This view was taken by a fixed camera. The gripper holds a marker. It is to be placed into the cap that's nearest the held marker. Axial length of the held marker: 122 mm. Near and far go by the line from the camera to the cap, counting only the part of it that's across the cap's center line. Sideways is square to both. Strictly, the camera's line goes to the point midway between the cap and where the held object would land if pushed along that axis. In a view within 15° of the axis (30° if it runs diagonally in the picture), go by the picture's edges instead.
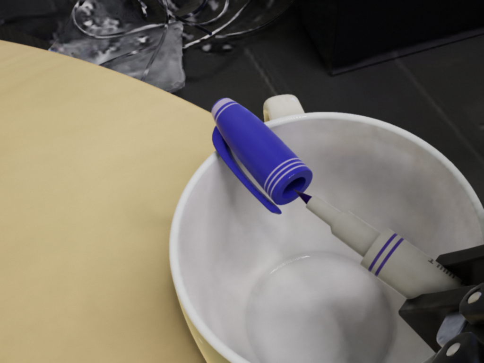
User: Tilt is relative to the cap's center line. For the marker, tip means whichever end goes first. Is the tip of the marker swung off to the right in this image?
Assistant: No.
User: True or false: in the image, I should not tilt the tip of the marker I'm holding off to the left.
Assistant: True
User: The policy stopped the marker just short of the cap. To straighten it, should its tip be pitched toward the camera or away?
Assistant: Its tip should be pitched away from the camera.
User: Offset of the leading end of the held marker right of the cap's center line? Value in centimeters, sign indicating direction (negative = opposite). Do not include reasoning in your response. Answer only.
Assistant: -0.05
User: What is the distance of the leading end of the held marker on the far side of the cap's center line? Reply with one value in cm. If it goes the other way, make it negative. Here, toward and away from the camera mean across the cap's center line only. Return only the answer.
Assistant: -0.95
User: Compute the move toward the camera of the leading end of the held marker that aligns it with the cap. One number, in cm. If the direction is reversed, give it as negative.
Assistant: -0.95
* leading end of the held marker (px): (292,188)
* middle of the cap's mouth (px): (293,187)
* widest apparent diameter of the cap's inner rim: 29 px
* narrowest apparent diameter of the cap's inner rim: 12 px
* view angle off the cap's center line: 65°
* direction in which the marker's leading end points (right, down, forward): [-0.76, -0.56, 0.33]
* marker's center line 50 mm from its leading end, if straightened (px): (387,293)
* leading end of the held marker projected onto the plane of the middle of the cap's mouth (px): (285,180)
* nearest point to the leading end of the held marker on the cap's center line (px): (301,195)
